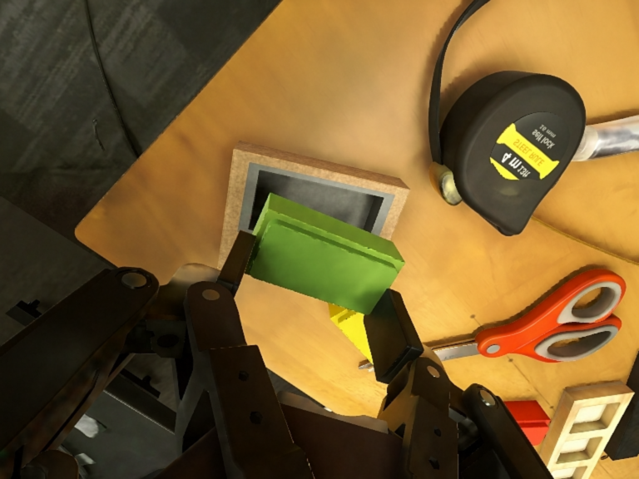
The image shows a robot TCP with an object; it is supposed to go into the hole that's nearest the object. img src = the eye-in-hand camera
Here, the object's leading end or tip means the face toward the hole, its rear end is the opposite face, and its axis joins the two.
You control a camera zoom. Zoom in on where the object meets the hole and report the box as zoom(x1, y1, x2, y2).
zoom(160, 90, 440, 370)
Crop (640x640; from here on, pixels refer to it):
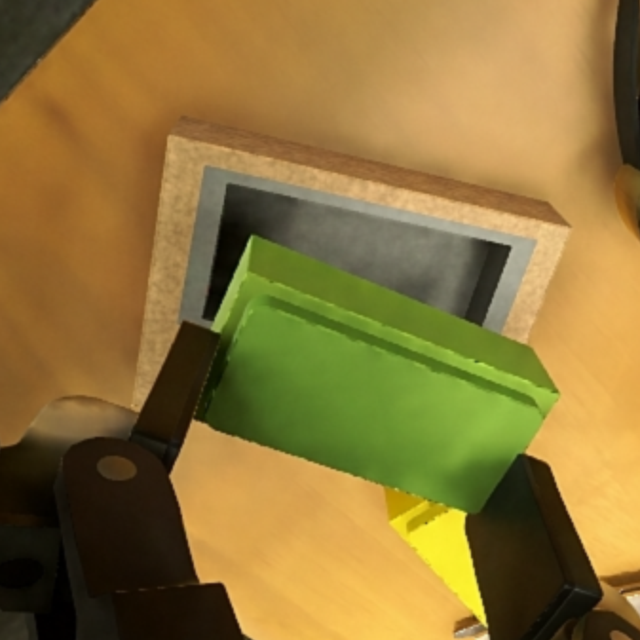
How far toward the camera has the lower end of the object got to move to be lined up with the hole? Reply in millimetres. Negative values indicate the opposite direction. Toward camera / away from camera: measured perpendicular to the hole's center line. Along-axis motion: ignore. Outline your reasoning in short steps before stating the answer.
Leading end at [366, 356], hole at [355, 282]
Gap along the axis ≈ 22.3 mm
Pushed straight in, it lands at [358, 310]
Its miss has a component of 27.7 px away from the camera
Scale that way ≈ 3.89 px/mm
Offset = 27.7 / 3.89 = 7.1 mm
So: 7.1
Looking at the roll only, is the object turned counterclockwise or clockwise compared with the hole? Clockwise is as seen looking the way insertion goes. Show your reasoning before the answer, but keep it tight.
Across its leading end, its midline runs from [221, 302] to [496, 405]
Matched to the hole, that would run from [214, 328] to [507, 383]
So it's rolled about 11° clockwise
So: Clockwise
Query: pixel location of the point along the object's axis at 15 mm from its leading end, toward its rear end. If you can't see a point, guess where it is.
[372, 393]
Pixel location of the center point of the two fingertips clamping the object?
[352, 411]
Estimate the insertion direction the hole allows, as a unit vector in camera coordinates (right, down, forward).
[-0.07, -0.47, 0.88]
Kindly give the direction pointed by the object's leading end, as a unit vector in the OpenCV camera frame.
[-0.08, -0.46, 0.89]
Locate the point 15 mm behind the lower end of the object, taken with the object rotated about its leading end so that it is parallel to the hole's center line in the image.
[372, 394]
